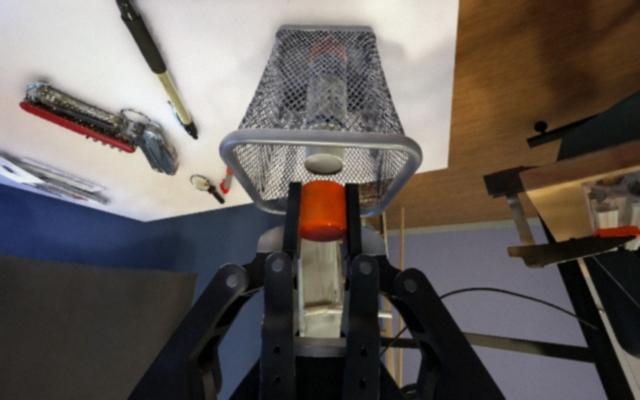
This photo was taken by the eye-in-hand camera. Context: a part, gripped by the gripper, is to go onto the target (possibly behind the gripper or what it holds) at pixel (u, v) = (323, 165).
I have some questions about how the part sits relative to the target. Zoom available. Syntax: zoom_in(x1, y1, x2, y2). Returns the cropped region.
zoom_in(280, 130, 400, 250)
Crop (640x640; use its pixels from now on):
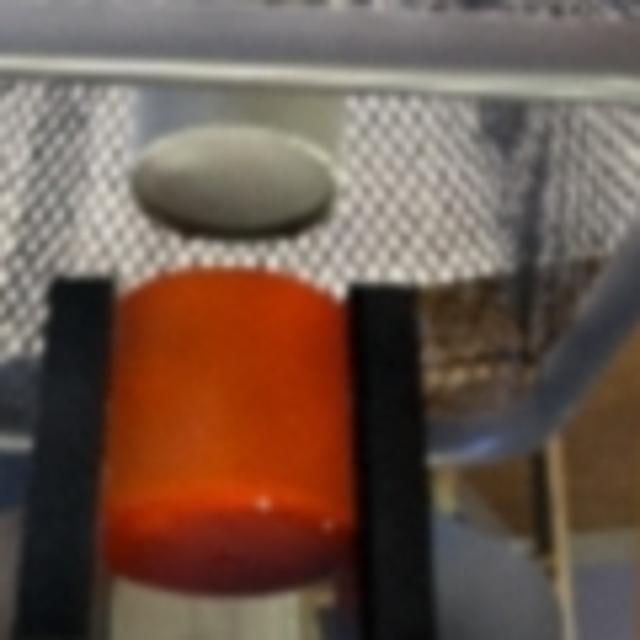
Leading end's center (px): [228, 337]
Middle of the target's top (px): [234, 191]
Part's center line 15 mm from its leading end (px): [225, 466]
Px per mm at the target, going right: 9.3
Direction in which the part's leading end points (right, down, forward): [0.03, -0.87, 0.50]
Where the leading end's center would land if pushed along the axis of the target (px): [233, 212]
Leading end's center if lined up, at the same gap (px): [229, 320]
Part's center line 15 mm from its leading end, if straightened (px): [223, 472]
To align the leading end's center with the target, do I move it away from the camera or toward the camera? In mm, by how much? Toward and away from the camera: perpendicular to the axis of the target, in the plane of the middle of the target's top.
4 mm toward
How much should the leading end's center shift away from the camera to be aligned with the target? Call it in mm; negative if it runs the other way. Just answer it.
-4
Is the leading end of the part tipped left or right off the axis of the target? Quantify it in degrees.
1° left
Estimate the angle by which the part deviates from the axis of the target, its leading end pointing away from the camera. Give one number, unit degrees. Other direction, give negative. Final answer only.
6
